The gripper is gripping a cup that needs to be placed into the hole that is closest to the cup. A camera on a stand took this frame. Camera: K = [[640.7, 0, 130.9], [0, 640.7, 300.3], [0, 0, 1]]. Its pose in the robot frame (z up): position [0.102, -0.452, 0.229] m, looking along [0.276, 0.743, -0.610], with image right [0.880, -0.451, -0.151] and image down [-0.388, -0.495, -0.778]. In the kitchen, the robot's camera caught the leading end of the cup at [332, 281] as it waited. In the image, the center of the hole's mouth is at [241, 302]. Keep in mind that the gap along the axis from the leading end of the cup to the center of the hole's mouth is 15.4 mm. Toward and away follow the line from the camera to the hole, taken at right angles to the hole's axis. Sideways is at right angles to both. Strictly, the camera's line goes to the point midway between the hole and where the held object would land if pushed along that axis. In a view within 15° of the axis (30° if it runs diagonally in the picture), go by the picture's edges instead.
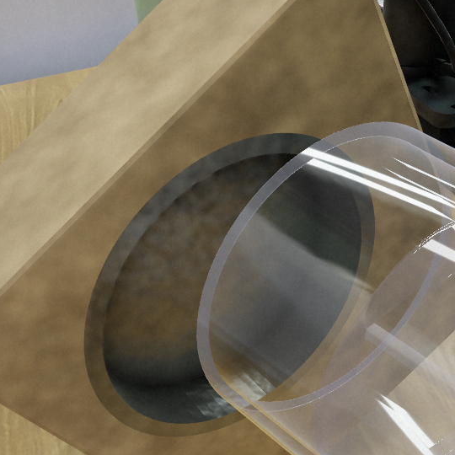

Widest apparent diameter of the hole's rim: 311 px
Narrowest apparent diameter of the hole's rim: 207 px
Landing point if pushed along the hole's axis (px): [294, 255]
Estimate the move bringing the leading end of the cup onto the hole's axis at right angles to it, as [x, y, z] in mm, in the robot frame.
[-18.3, 0.0, -7.6]
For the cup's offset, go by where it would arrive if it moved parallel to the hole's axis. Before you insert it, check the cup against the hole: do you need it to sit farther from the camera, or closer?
Closer
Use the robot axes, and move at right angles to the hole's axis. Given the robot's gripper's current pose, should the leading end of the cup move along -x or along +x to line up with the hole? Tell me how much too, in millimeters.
-x, 18.3 mm
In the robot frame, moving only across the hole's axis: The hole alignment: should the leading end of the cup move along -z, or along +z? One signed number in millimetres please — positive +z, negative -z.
-7.6
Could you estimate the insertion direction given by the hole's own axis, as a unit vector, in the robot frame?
[0.00, 1.00, 0.00]
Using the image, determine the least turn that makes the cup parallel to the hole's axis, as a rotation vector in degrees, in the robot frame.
[1, 0, -1]
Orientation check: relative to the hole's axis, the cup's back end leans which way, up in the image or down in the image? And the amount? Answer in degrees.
Up, 1 degree
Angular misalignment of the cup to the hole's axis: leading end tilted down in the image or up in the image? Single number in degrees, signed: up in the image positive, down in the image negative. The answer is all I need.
-1
